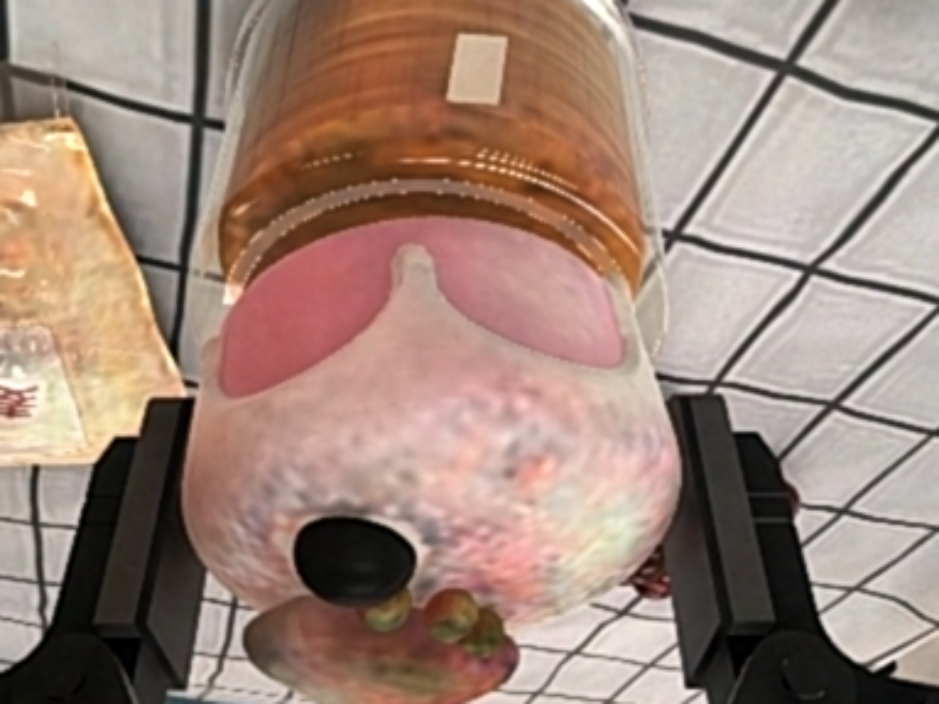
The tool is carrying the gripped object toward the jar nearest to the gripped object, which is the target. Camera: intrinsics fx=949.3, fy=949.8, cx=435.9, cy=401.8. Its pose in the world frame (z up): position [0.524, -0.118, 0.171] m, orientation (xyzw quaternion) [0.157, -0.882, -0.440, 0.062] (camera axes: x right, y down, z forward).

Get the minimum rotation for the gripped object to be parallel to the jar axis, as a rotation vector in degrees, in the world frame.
[-1, 6, 0]
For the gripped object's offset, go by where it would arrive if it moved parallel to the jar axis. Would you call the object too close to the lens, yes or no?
Yes
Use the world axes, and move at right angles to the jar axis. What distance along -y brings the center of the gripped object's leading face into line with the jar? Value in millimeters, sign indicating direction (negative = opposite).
-4.3
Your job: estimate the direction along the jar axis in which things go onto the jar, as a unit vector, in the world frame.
[0.00, 0.00, -1.00]
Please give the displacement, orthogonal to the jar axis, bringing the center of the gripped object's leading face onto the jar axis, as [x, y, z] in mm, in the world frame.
[-1.0, 4.3, 0.0]
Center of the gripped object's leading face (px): (429, 353)
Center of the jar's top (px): (427, 341)
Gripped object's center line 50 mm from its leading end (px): (455, 650)
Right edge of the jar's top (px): (664, 352)
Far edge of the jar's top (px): (422, 471)
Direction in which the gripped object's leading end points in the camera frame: [-0.07, -0.80, 0.59]
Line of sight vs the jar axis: 49.1°
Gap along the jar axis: 6.5 mm
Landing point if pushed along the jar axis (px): (430, 324)
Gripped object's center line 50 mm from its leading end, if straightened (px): (416, 649)
